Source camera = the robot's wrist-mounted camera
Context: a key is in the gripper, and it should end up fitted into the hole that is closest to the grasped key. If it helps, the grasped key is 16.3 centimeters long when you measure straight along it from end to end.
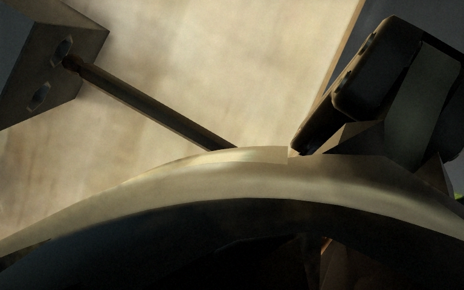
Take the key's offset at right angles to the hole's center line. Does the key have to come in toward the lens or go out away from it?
in

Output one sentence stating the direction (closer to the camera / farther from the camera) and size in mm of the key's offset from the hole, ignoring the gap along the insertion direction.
The key is 3.2 mm farther from the camera.

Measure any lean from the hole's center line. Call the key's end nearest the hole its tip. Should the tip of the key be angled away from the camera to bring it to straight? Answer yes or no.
no

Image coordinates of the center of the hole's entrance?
(61, 51)

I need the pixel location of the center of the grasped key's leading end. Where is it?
(65, 59)

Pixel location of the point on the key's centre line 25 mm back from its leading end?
(116, 89)

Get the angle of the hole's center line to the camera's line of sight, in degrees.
73

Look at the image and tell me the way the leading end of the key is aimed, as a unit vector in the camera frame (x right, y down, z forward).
[-0.85, -0.50, -0.15]

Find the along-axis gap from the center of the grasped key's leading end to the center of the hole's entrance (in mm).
2.0

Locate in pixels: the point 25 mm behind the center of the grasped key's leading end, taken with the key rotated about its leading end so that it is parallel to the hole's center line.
(117, 89)

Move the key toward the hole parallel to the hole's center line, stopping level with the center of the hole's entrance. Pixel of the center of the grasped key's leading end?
(61, 57)
